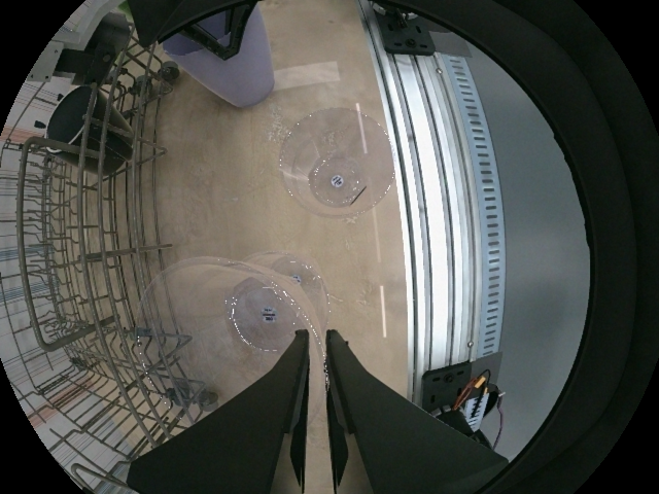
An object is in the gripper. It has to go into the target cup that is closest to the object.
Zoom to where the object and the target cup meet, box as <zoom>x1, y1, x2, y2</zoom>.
<zoom>160, 230, 390, 460</zoom>
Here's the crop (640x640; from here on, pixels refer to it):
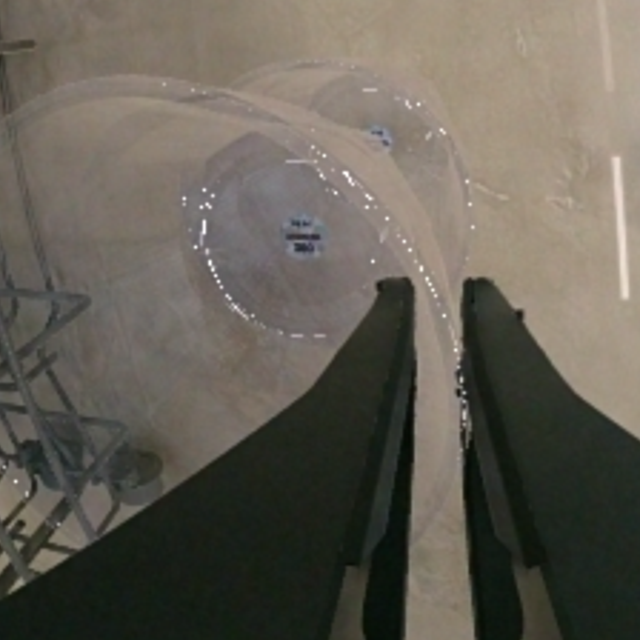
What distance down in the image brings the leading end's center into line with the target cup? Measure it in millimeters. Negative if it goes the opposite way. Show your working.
Leading end at (305, 233), target cup at (317, 215)
Gap along the axis ≈ 6.2 mm
Pushed straight in, it lands at (312, 225)
Its miss has a component of 10.6 px down in the image
Scale that way ≈ 3.53 px/mm
Offset = 10.6 / 3.53 = 3.0 mm
So: -3.0
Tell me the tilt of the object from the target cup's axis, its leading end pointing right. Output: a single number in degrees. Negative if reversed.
-3
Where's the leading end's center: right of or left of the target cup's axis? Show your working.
Leading end at (305, 233), target cup at (317, 215)
Gap along the axis ≈ 6.2 mm
Pushed straight in, it lands at (312, 225)
Its miss has a component of 5.7 px left
Scale that way ≈ 3.62 px/mm
Offset = 5.7 / 3.62 = 1.6 mm
So: left
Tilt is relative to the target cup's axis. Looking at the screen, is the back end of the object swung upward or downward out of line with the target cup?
upward
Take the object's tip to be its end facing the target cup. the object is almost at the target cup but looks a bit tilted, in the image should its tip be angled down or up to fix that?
its tip should be angled up.
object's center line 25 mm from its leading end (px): (279, 260)
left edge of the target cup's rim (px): (184, 205)
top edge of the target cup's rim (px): (310, 67)
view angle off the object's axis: 20°
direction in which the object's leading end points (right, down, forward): [-0.01, 0.03, 1.00]
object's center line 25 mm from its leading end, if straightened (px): (275, 272)
